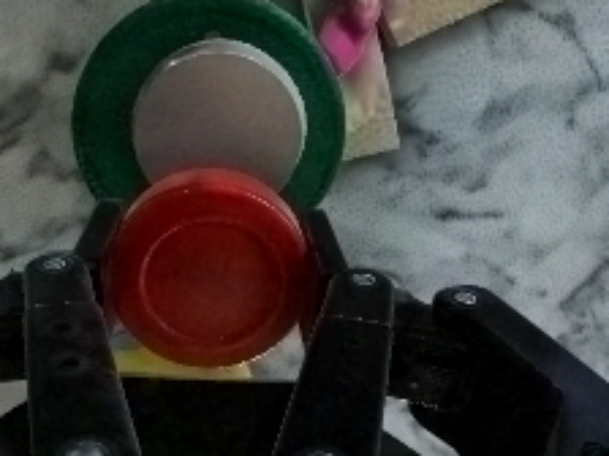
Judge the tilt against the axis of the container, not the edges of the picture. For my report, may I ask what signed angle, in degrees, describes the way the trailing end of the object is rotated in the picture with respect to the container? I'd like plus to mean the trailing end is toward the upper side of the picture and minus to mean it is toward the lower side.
-5°

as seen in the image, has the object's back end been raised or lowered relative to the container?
it's been lowered.

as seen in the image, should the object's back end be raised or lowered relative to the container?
it should be raised.

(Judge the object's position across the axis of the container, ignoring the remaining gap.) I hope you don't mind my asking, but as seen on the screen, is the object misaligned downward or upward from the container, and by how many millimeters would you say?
Downward, 27.0 mm

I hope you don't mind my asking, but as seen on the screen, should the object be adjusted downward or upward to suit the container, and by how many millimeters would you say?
Upward, 27.0 mm

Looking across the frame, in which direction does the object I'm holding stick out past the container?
To the left.

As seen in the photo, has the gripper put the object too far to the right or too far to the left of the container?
It has put it too far to the left.
